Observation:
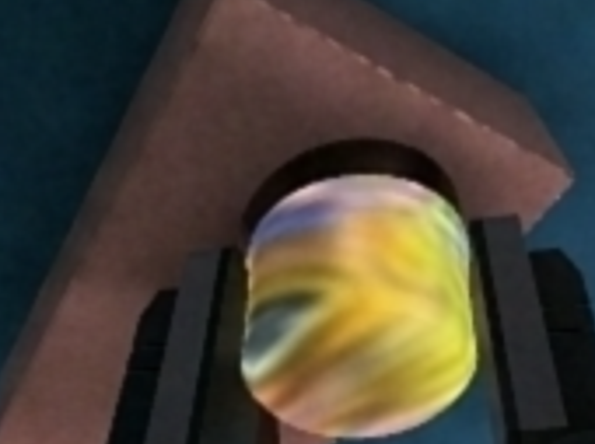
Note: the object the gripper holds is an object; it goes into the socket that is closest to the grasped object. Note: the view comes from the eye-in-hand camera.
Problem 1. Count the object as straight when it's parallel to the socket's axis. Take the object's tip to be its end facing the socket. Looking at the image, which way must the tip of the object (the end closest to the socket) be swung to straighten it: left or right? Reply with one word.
left
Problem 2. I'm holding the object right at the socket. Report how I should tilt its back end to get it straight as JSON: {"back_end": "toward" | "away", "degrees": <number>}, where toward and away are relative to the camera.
{"back_end": "toward", "degrees": 4}
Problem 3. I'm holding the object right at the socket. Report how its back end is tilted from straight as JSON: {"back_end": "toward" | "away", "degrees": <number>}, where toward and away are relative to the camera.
{"back_end": "away", "degrees": 4}
